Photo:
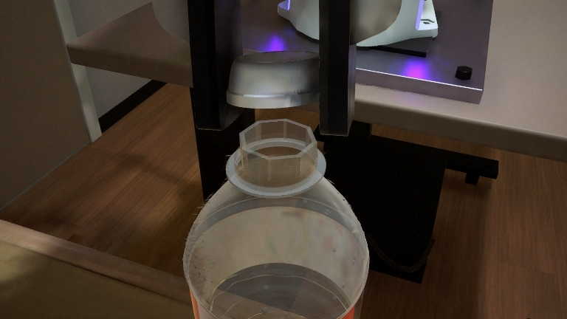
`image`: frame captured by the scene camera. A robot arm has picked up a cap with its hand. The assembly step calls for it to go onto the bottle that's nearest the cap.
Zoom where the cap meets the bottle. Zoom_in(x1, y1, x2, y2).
zoom_in(160, 20, 350, 210)
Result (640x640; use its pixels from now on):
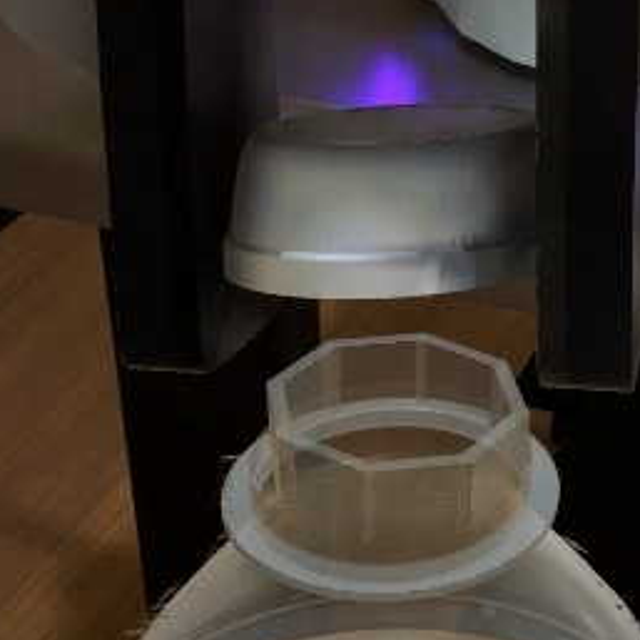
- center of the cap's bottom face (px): (397, 264)
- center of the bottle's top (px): (396, 396)
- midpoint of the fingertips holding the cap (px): (398, 351)
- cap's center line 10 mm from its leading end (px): (395, 145)
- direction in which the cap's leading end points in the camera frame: [0.02, 0.94, 0.34]
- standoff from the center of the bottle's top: 13.6 mm
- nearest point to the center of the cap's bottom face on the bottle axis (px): (396, 261)
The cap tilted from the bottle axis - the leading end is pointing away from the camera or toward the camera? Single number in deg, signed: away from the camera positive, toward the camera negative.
-16
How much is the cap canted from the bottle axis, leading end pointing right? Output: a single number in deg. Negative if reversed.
1
